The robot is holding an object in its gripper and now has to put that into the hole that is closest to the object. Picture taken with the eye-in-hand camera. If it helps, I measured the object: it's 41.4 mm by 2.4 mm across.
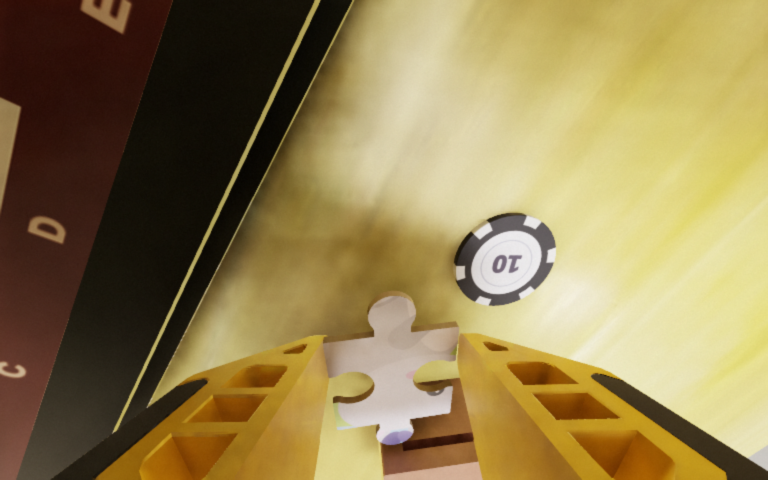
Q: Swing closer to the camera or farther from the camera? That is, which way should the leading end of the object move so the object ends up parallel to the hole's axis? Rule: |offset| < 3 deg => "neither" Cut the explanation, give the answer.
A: neither
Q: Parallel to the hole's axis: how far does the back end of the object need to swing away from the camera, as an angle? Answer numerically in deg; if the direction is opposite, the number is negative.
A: 1
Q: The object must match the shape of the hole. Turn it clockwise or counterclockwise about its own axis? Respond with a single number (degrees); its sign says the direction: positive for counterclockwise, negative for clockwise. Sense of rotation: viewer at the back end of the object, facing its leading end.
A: -1
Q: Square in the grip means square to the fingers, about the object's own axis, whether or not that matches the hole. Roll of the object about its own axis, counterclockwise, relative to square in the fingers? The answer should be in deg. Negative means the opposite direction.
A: 7
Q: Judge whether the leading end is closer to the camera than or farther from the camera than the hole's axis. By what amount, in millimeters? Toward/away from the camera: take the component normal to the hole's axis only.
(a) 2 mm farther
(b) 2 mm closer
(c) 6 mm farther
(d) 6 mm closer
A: d
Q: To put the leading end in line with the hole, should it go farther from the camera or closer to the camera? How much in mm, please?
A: farther, 6 mm
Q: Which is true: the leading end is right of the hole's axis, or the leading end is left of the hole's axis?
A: left
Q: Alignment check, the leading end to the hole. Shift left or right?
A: right
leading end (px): (394, 441)
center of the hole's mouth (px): (455, 439)
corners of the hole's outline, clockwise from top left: (401, 441), (504, 427), (508, 436), (403, 451)
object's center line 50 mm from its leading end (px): (392, 346)
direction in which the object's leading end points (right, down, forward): [0.03, 0.89, 0.45]
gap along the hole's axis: 3 mm
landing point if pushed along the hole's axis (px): (394, 445)
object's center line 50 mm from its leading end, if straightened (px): (392, 344)
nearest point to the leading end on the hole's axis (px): (455, 434)
